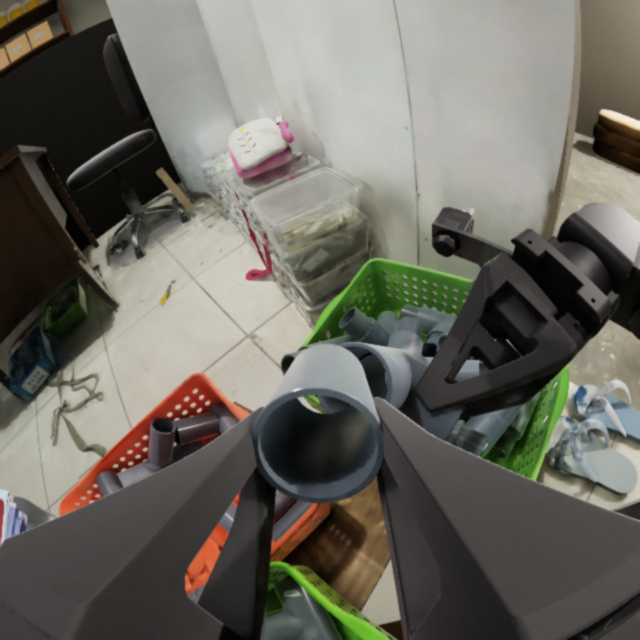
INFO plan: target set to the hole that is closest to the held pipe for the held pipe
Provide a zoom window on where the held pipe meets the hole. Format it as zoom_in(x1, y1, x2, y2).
zoom_in(120, 270, 400, 550)
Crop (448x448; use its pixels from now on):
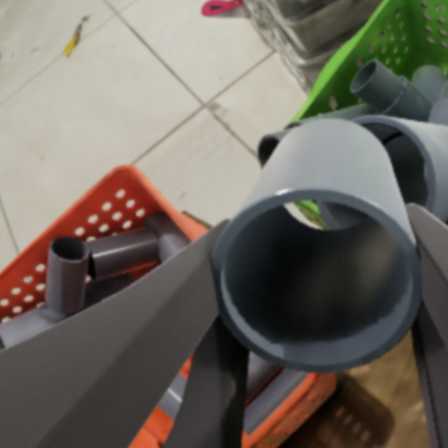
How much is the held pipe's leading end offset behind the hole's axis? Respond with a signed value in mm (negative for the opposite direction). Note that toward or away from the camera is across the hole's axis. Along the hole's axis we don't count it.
2.6
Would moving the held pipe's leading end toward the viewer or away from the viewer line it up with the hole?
Toward
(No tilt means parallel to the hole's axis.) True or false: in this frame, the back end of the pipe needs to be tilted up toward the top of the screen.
True
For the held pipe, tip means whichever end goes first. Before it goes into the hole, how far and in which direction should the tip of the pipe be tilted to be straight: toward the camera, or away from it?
25° toward the camera
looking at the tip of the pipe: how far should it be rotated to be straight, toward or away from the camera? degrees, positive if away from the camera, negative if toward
-25°
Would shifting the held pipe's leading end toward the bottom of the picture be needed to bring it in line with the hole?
Yes
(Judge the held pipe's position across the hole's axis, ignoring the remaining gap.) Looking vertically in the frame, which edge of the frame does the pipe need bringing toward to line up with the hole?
The bottom edge
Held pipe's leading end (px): (330, 179)
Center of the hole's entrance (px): (371, 183)
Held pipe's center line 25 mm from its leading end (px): (325, 214)
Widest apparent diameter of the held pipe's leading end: 124 px
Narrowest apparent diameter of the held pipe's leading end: 118 px
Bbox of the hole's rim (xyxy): [319, 124, 428, 242]
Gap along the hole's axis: 18.1 mm
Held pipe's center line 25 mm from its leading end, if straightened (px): (270, 183)
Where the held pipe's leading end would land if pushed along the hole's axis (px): (362, 176)
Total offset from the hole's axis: 3.5 mm
